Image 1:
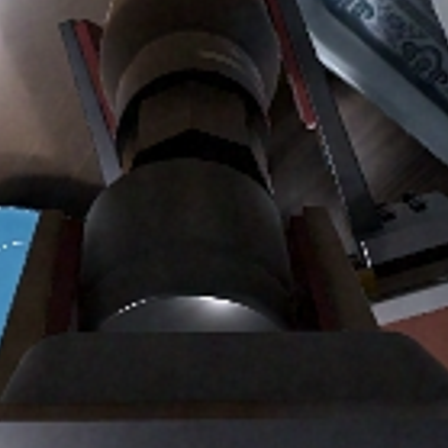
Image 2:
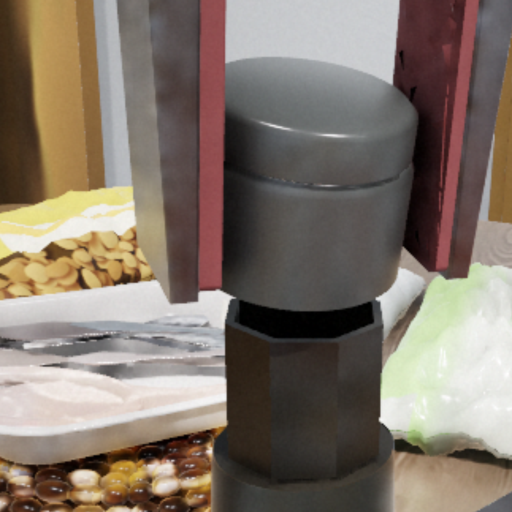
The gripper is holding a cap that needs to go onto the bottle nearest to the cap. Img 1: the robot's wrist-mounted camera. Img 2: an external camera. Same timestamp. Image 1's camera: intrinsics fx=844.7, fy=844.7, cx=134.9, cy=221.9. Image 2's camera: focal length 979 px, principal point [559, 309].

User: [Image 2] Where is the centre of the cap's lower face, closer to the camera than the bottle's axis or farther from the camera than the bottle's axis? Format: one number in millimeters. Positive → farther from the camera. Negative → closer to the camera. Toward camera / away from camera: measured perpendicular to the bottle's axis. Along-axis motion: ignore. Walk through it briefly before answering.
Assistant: Image 2: leading end at [296, 257], bottle at [305, 311]
Image 1: leading end at [182, 240], bottle at [194, 200]
Let g be the gap along the axis, d the offset away from image 2's camera, and s the offset to the right in image 2
s ≈ -1.4 mm
In image 2 it looks 8.3 mm out along the axis: 0.93 g + 0.38 d = 8.3
In image 1 it looks 6.2 mm out along the axis: 0.45 g - 0.83 d + 0.33 s = 6.2
Solving: g = 10.0 mm, d = -2.6 mm
=> -2.6

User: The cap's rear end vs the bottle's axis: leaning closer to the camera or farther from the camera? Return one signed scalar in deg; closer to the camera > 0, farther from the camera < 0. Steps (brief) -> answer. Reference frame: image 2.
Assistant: If it were straight, the cap would be seen about 71° from end-on
It's seen about 61° from end-on
Its rear end leans 71 - 61 = 10° closer to the camera, so its leading end points farther from the camera
=> 10

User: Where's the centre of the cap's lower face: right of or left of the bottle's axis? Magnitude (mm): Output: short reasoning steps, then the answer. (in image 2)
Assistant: Leading end at [296, 257], bottle at [305, 311]
Gap along the axis ≈ 10.0 mm
Pushed straight on, it lands at [296, 317]
Its miss has a component of 9.1 px left
Scale that way ≈ 6.51 px/mm
Offset = 9.1 / 6.51 = 1.4 mm
=> Left, 1.4 mm
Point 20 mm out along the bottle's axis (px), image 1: [197, 262]
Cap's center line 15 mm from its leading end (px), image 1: [185, 307]
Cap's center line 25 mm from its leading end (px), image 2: [311, 103]
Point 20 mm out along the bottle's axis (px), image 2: [306, 190]
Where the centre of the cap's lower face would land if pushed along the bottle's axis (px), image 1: [181, 210]

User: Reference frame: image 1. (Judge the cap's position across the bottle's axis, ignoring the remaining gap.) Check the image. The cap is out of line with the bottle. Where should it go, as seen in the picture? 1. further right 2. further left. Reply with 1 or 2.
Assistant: 1
